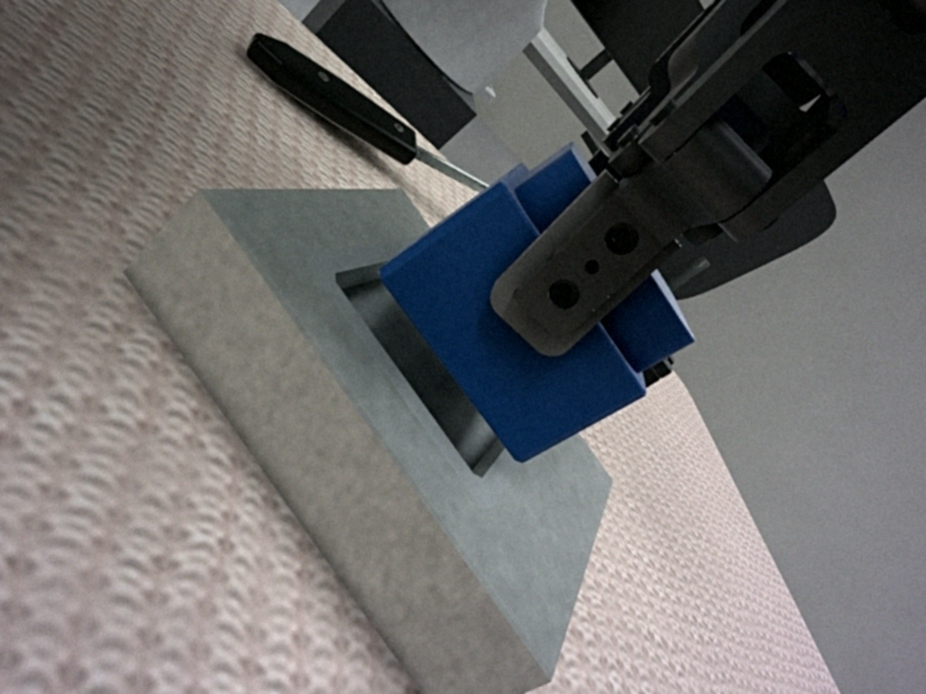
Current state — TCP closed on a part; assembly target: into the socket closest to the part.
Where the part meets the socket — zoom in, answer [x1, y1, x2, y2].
[260, 100, 710, 550]
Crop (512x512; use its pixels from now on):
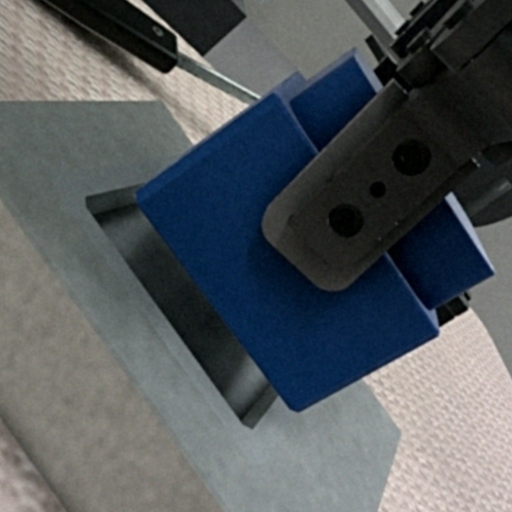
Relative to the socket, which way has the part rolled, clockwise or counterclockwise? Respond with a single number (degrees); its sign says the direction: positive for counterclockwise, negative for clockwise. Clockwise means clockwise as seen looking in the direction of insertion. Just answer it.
11
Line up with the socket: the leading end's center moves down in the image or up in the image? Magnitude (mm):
0 mm
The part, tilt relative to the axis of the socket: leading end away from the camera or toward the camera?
Toward
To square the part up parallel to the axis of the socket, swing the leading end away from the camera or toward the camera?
Away
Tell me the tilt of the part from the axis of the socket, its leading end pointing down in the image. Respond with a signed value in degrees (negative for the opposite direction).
-3
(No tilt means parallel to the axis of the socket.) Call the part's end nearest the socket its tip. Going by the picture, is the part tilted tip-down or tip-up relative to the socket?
tip-up
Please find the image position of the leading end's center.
[236, 268]
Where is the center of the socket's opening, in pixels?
[214, 284]
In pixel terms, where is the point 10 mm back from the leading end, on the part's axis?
[268, 247]
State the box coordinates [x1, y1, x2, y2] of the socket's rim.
[79, 172, 314, 434]
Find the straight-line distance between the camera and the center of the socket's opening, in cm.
19.2 cm
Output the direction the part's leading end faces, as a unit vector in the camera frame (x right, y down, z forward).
[-0.80, 0.51, 0.32]
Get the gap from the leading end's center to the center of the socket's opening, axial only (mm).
7
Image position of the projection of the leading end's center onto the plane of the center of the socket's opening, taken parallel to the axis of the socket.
[215, 284]
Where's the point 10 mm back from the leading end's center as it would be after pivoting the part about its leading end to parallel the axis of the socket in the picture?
[266, 246]
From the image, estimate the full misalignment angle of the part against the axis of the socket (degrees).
6
